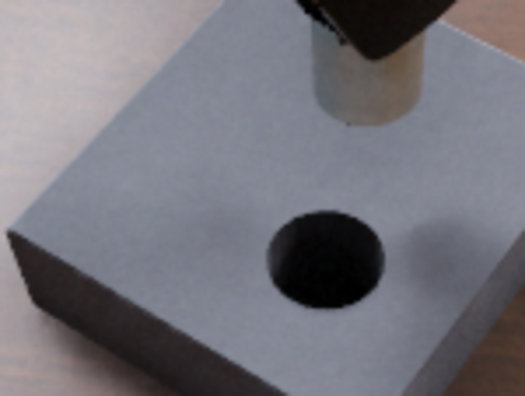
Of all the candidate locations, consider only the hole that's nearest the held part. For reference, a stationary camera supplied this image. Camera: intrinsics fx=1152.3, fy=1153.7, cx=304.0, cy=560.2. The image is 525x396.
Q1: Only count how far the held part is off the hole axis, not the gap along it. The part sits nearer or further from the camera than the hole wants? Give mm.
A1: Further, 11.3 mm.
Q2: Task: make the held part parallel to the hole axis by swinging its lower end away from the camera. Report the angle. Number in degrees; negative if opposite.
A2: 4
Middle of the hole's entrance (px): x=325, y=259
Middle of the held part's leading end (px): x=367, y=90
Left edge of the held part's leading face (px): x=313, y=90
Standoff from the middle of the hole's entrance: 16.4 mm
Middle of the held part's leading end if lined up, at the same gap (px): x=327, y=168
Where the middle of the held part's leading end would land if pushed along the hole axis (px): x=361, y=186
